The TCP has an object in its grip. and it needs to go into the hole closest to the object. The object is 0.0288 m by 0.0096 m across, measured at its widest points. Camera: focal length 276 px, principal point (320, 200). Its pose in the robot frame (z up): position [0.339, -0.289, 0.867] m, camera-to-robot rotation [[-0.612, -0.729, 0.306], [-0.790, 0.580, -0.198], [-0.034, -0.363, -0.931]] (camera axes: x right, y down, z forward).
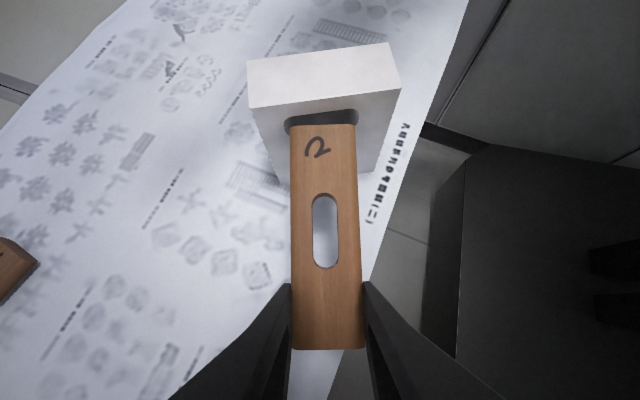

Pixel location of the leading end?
(322, 129)
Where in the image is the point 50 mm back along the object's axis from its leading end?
(325, 244)
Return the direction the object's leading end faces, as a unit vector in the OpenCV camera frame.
[-0.03, -0.99, 0.15]
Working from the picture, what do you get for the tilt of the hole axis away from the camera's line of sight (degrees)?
53 deg
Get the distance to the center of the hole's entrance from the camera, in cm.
12.8 cm
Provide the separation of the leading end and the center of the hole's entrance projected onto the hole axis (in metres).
0.0035 m
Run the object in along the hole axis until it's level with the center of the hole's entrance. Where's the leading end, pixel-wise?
(321, 122)
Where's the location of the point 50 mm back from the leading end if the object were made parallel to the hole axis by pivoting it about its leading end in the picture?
(341, 239)
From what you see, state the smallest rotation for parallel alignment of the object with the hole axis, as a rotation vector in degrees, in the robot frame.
[6, 11, 7]
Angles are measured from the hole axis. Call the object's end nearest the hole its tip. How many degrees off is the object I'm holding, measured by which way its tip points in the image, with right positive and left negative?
8°
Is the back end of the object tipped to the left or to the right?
left
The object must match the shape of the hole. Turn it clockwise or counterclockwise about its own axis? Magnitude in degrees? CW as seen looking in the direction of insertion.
0 deg
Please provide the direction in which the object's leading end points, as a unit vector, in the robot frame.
[0.78, -0.58, 0.22]
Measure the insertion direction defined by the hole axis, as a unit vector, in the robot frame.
[0.87, -0.50, 0.00]
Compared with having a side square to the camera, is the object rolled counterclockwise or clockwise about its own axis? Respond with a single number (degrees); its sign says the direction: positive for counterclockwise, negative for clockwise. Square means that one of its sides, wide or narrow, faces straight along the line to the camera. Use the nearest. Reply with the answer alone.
0
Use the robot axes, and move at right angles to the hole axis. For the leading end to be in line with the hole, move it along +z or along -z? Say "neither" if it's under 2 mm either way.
neither
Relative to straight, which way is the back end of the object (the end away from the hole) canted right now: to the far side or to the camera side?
Far side
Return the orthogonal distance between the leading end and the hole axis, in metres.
0.0004 m
